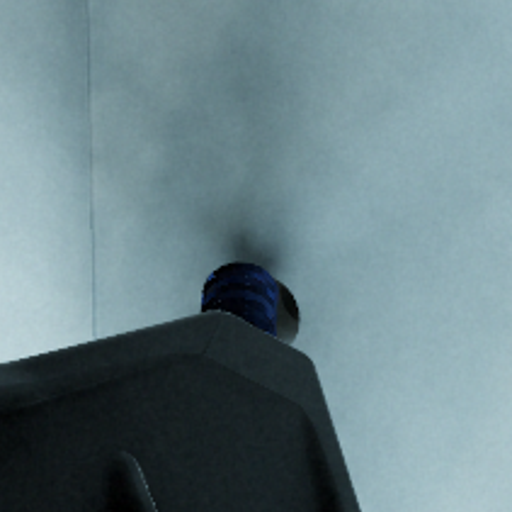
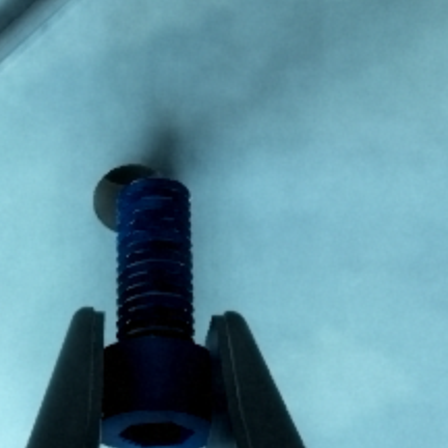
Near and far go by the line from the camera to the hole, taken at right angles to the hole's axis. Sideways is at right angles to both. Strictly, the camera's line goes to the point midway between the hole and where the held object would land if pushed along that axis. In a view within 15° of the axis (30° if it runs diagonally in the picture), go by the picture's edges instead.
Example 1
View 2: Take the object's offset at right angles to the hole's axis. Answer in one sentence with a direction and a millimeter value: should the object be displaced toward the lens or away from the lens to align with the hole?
It should be displaced 2 mm away from the lens.
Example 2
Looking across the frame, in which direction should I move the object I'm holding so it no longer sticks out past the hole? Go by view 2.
To the left.
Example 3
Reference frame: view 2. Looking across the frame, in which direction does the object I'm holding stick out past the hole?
To the right.
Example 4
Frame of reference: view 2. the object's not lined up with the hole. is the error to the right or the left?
to the right
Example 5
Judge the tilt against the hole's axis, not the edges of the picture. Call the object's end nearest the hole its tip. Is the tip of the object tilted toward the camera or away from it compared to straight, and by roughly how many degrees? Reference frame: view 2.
Toward the camera, 33°
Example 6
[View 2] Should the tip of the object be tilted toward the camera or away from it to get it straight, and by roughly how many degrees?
Away from the camera, 33°
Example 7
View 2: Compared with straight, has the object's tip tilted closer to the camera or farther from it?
Closer to the camera.
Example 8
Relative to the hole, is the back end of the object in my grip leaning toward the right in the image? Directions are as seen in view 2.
No
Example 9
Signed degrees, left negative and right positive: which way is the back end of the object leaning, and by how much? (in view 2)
-7°
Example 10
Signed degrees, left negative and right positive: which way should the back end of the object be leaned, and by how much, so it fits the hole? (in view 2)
+7°
